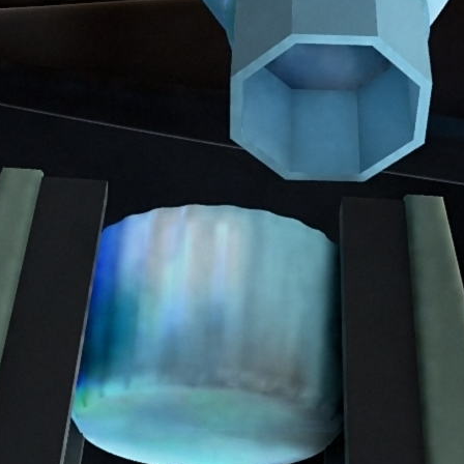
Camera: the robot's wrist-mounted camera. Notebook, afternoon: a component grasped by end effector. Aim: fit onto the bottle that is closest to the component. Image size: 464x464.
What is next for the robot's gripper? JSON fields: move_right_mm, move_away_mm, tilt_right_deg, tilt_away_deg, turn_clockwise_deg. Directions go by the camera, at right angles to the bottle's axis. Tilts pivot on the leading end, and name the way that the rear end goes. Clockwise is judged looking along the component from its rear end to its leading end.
{"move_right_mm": 13.0, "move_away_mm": -11.6, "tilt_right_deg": 1, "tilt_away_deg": -15, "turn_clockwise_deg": 0}
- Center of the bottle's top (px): (329, 111)
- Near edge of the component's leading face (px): (214, 203)
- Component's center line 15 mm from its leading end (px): (208, 388)
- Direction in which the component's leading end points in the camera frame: [0.01, -0.79, 0.62]
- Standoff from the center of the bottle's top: 15.3 mm
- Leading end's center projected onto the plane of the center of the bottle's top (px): (225, 174)
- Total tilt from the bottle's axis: 15 degrees
